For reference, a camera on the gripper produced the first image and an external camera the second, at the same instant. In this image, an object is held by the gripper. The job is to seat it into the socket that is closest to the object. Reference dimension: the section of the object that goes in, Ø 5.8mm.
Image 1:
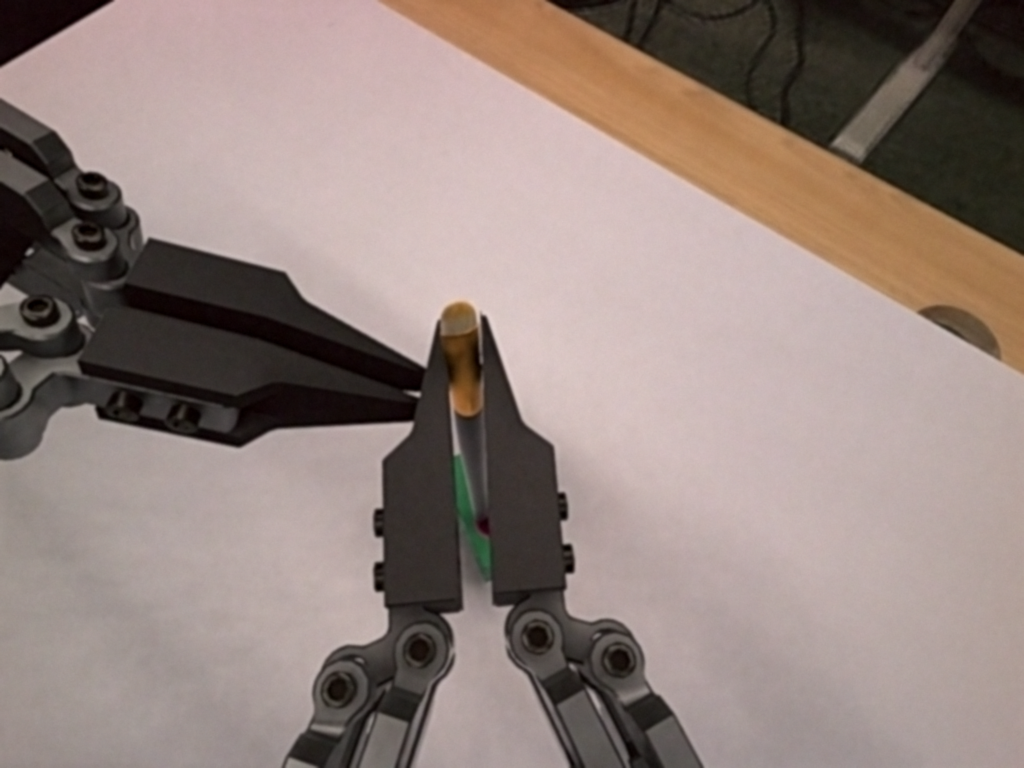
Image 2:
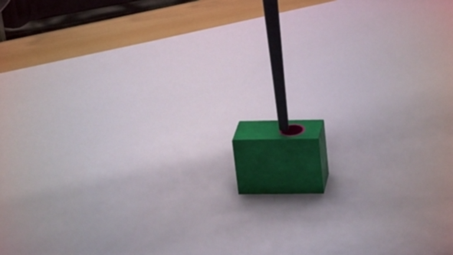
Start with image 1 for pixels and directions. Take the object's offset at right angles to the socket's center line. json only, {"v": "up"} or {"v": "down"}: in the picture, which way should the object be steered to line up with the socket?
{"v": "down"}
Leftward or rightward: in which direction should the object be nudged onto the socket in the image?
Rightward
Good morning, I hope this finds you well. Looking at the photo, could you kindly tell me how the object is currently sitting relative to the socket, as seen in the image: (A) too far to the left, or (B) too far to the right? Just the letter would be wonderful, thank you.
A
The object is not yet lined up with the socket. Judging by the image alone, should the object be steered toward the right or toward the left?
Toward the right
